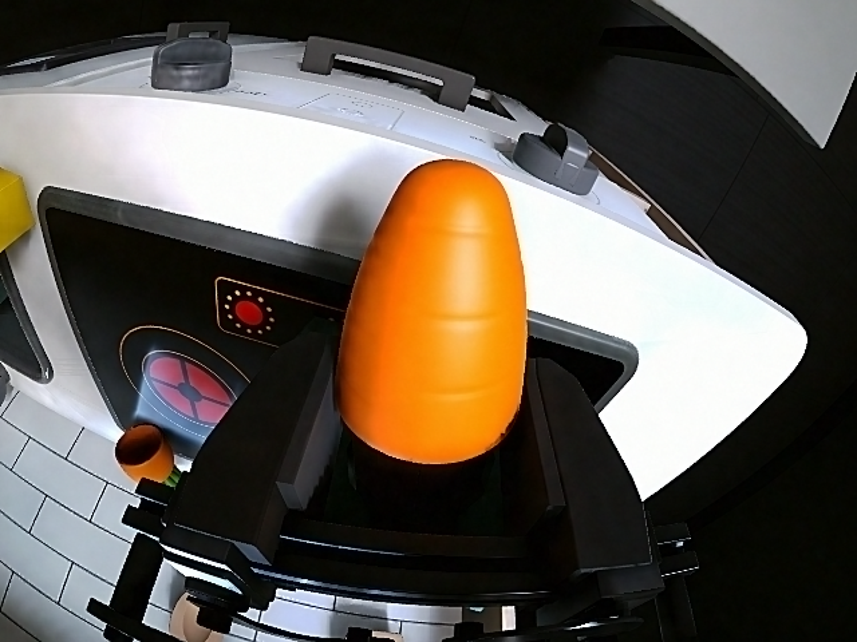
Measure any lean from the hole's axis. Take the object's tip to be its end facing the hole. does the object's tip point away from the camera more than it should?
no
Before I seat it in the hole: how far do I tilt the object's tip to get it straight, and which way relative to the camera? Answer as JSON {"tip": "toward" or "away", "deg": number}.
{"tip": "away", "deg": 7}
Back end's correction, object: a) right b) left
b
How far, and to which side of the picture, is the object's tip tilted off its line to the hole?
4° to the left
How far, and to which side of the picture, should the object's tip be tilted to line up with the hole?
4° to the right
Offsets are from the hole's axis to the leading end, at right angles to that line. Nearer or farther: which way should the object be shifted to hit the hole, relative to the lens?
Farther
